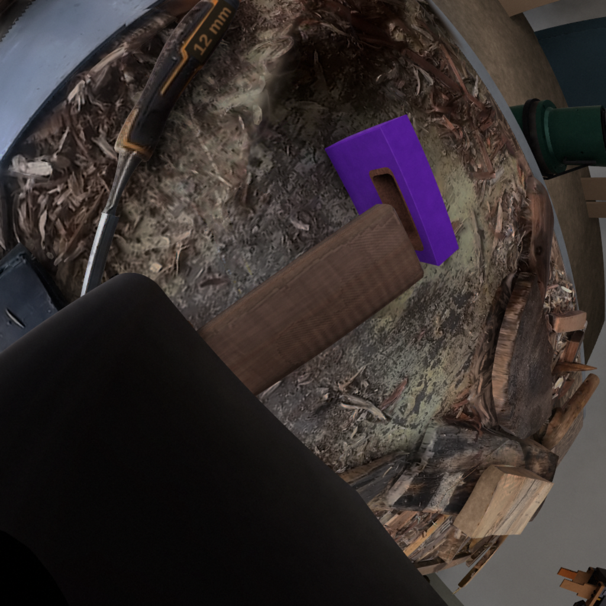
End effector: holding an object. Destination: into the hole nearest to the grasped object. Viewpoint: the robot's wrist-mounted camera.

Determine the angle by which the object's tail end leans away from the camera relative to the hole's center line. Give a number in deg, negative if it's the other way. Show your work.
Leading end at (403, 239)
50 mm back along its center line: (331, 290)
If it were straight, that would be at (335, 290)
The difference has a component of 3.2 px farther from the camera
At about 0.5 px/mm, that's 3.2 / 0.5 = 6.4 mm
Its tail end leans asin(6.4 / 50) = 7° that way, so its leading end points closer to the camera
So: 7
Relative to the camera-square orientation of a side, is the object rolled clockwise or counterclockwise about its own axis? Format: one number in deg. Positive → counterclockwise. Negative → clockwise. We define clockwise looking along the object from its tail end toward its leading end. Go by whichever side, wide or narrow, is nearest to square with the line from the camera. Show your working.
Across its leading end, its midline runs from (385, 202) to (418, 272)
Square to the camera, that would run from (378, 205) to (427, 273)
So it's rolled about 24° clockwise
So: -24
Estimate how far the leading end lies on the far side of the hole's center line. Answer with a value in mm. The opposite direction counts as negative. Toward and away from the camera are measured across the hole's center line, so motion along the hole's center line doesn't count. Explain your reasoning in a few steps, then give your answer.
Leading end at (403, 239), hole at (397, 210)
Gap along the axis ≈ 19.9 mm
Pushed straight in, it lands at (425, 222)
Its miss has a component of 16.5 px closer to the camera
Scale that way ≈ 0.9 px/mm
Offset = 16.5 / 0.9 = 18.3 mm
So: -18.3
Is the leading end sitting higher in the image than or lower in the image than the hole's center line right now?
lower
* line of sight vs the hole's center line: 57°
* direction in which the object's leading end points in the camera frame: [0.82, -0.58, 0.02]
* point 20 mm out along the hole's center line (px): (375, 226)
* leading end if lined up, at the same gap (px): (375, 226)
